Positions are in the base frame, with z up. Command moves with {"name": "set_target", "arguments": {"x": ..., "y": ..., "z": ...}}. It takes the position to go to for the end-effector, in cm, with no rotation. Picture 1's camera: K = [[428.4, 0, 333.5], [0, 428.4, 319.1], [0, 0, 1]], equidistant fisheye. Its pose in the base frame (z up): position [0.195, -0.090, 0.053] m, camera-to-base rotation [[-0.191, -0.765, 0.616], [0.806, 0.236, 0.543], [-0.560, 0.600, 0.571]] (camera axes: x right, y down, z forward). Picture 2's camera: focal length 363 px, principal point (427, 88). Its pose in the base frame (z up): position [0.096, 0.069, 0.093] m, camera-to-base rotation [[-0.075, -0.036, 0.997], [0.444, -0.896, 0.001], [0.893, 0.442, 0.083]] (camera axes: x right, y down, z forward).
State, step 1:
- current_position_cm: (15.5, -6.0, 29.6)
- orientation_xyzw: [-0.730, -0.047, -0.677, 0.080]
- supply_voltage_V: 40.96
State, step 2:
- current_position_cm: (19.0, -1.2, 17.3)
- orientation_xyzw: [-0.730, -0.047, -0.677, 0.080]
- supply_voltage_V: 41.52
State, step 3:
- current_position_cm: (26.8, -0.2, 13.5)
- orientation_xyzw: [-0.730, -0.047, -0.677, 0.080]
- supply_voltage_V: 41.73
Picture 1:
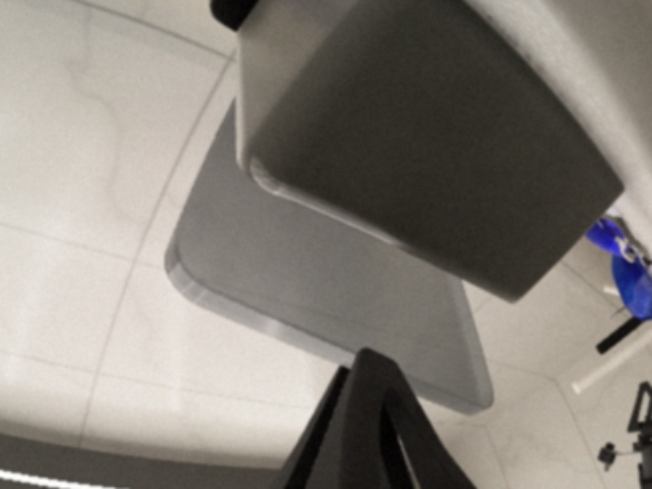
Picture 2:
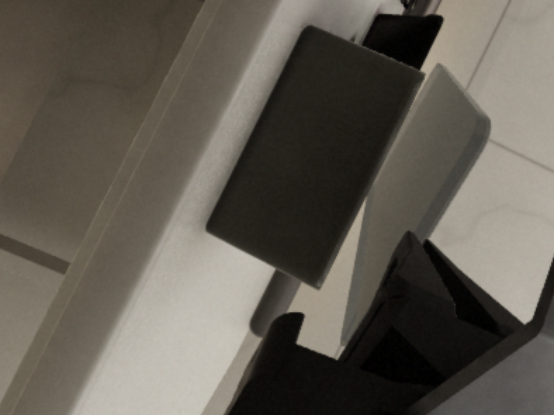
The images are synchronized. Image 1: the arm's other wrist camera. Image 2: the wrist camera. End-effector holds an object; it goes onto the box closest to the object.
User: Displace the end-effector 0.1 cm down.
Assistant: {"name": "set_target", "arguments": {"x": 26.8, "y": -0.2, "z": 13.4}}
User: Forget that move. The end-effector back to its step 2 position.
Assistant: {"name": "set_target", "arguments": {"x": 19.0, "y": -1.2, "z": 17.3}}
